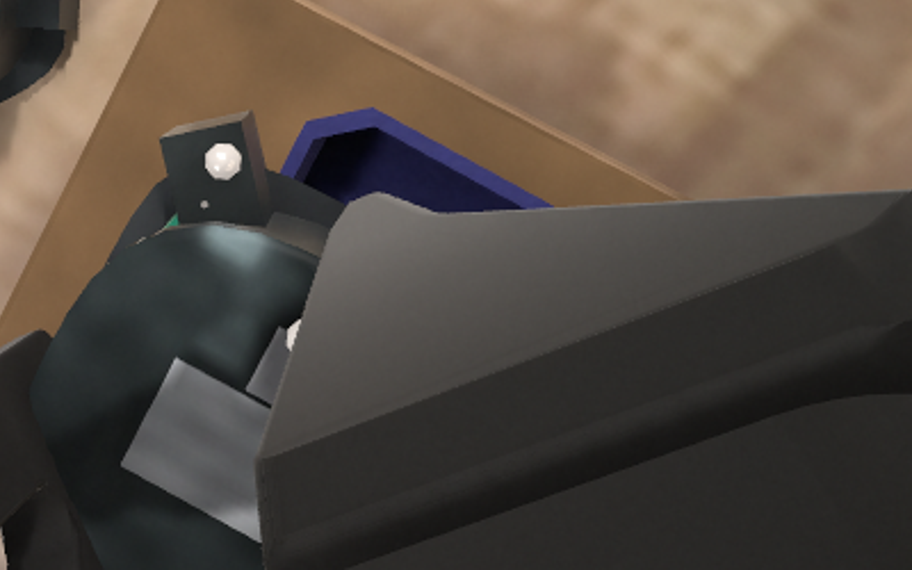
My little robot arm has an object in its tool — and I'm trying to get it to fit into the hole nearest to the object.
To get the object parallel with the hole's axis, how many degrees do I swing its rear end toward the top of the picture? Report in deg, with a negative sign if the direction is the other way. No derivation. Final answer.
3.7

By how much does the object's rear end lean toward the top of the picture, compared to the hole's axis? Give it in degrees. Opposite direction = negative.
-3.7

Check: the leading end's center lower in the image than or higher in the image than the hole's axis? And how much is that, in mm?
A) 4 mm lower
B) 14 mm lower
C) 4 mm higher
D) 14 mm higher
C

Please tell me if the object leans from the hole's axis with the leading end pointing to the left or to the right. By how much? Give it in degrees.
3.8° left

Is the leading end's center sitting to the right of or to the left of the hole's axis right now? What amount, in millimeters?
7 mm left

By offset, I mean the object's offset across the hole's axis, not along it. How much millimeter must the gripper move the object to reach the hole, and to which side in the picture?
7 mm to the right
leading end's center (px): (283, 362)
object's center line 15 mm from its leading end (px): (265, 417)

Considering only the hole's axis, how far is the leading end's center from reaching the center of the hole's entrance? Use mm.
Can't tell exactly from nearly end-on: about 24 to 41 mm. A side view would settle it.
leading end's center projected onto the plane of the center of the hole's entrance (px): (334, 292)
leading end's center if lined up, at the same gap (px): (363, 410)
